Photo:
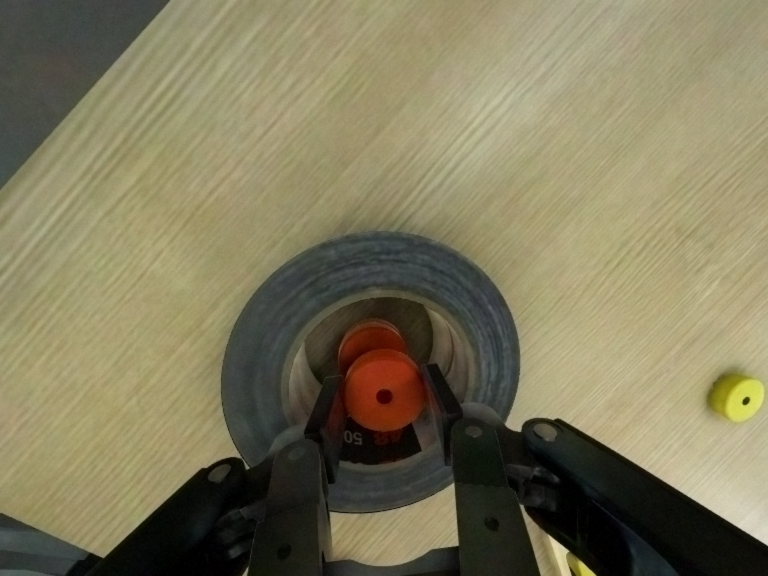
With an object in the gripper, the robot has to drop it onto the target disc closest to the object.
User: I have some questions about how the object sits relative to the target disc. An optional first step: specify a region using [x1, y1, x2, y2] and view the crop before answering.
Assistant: [280, 300, 450, 470]
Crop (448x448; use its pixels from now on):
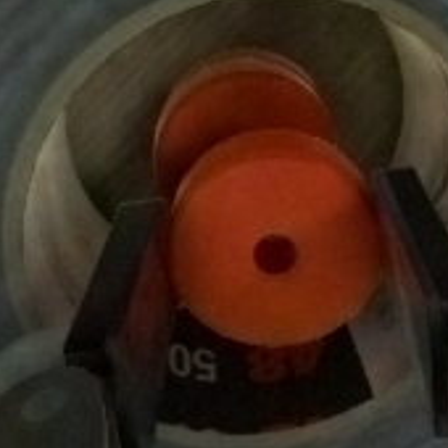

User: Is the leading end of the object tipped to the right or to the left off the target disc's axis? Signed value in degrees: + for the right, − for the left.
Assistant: 8

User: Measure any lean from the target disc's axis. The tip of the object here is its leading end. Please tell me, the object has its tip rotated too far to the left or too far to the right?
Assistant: Too far to the right.

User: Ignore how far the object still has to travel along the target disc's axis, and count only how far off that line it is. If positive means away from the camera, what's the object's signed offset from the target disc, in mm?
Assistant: +6.9 mm

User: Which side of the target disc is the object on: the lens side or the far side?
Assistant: the far side

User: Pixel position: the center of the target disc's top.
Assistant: (248, 161)

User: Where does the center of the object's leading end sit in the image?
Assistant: (273, 221)

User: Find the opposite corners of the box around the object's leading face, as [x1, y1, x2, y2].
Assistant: [172, 126, 374, 310]

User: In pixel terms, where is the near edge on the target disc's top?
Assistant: (223, 76)

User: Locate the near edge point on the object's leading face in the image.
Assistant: (247, 129)

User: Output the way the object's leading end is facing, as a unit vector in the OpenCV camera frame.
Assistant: [-0.02, -0.19, 0.98]

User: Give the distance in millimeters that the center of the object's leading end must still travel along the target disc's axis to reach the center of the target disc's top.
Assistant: 11.9 mm

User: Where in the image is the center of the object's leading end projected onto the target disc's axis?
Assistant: (256, 190)

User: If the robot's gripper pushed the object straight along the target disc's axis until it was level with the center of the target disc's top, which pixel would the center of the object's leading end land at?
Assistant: (264, 189)
